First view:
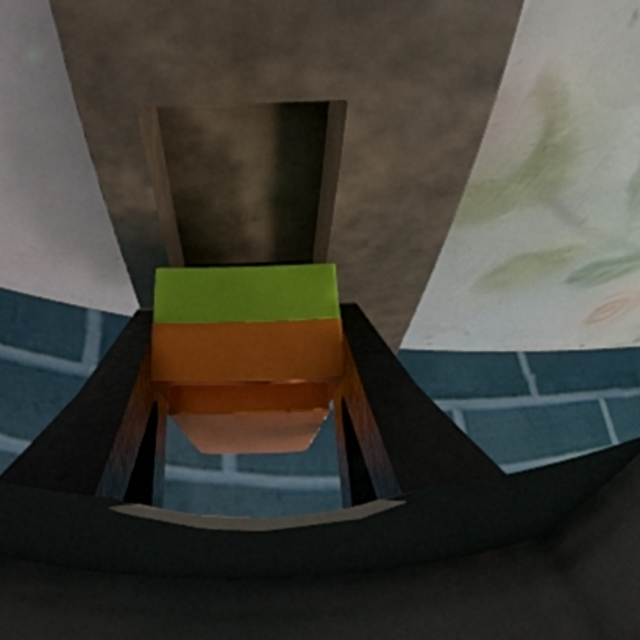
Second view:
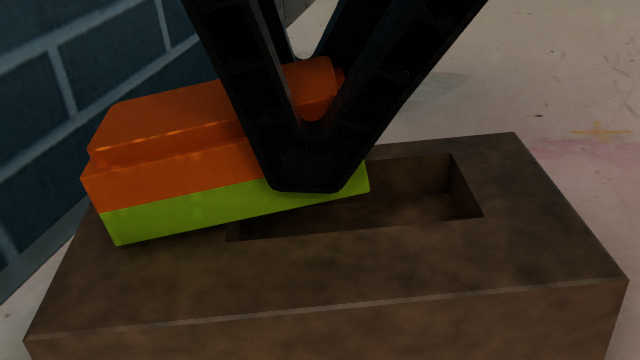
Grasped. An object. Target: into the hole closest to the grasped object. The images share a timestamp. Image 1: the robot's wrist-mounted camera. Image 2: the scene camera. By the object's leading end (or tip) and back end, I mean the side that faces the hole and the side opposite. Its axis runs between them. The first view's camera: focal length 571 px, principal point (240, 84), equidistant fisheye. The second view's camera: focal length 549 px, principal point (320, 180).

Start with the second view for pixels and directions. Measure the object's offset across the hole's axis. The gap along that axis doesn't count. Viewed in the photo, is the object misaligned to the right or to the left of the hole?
Left
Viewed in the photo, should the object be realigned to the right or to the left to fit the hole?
Right
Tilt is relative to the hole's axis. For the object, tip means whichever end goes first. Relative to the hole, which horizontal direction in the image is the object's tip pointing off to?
Right
